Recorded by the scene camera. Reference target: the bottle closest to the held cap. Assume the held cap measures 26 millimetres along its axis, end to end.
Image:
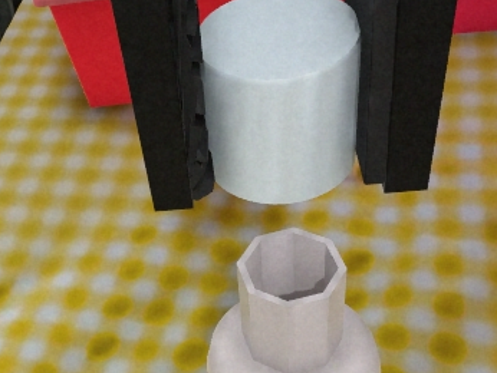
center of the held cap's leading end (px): [279, 155]
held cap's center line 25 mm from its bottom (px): [276, 35]
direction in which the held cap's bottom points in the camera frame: [0.20, 0.68, 0.71]
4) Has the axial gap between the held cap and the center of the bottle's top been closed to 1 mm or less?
no
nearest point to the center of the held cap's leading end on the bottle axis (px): [290, 176]
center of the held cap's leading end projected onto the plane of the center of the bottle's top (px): [280, 245]
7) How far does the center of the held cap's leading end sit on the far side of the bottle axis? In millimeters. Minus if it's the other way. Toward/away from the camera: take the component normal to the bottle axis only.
+6
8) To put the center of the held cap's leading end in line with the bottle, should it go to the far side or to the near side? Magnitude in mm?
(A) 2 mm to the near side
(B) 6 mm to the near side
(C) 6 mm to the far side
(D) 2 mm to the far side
B
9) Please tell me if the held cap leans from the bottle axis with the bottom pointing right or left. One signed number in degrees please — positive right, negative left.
+1
